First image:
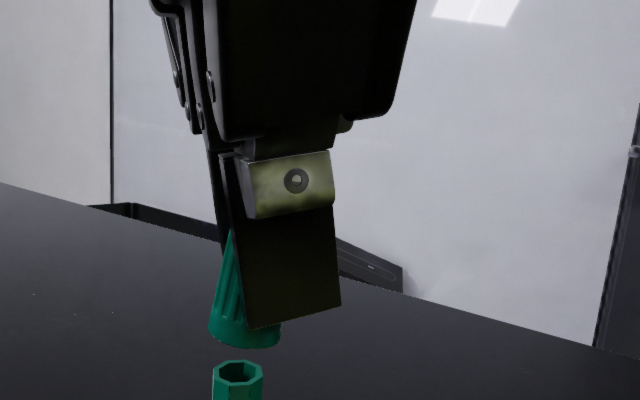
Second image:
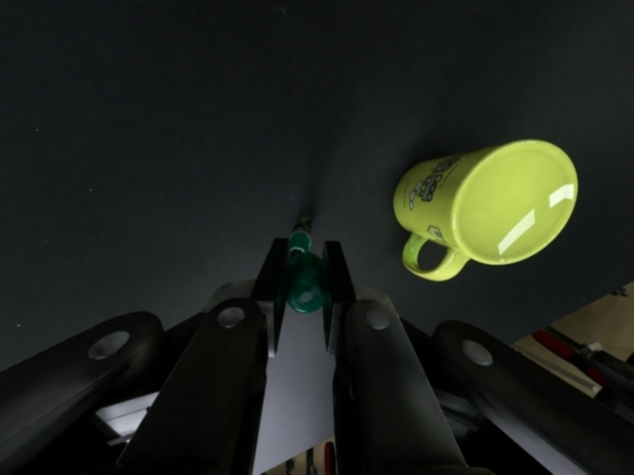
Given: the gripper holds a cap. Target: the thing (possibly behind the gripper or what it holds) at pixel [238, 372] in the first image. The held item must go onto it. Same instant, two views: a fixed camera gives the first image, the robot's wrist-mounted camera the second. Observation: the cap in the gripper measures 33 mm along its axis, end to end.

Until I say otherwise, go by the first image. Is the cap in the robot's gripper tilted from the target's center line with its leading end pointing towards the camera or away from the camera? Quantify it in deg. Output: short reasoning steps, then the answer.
Leading end at [244, 332]
10 mm back along its center line: [252, 292]
If it were straight, that would be at [246, 292]
The difference has a component of 0.1 px away from the camera
At about 1.65 px/mm, that's 0.1 / 1.65 = 0.1 mm
Its back end leans asin(0.1 / 10) = 1° that way, so its leading end points towards the camera
So: Towards, 1 deg
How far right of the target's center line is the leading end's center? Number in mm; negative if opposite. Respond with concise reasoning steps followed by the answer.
Leading end at [244, 332], target at [238, 372]
Gap along the axis ≈ 14.2 mm
Pushed straight on, it lands at [242, 386]
Its miss has a component of 4.9 px right
Scale that way ≈ 4.08 px/mm
Offset = 4.9 / 4.08 = 1.2 mm
So: 1.2
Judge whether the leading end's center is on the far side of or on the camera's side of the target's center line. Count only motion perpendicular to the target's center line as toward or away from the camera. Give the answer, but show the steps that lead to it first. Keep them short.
The first image: leading end at [244, 332], target at [238, 372]
The second image: leading end at [307, 267], target at [296, 257]
Let g be the gap along the axis, d the offset away from the first image's camera, and s the offset to the right in the first image
s ≈ 1.2 mm
In the first image it looks 9.0 mm out along the axis: 0.86 g + 0.5 d = 9.0
In the second image it looks 6.6 mm across the axis (right is positive): -1.0 d + 0.02 s = 6.6
Solving: g = 14.3 mm, d = -6.6 mm
So: Camera's side
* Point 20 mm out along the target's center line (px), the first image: [241, 298]
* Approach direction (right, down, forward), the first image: [-0.07, 0.98, 0.21]
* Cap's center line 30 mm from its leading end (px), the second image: [306, 292]
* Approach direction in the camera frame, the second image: [-0.02, -0.26, 0.97]
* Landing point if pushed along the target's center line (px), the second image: [307, 257]
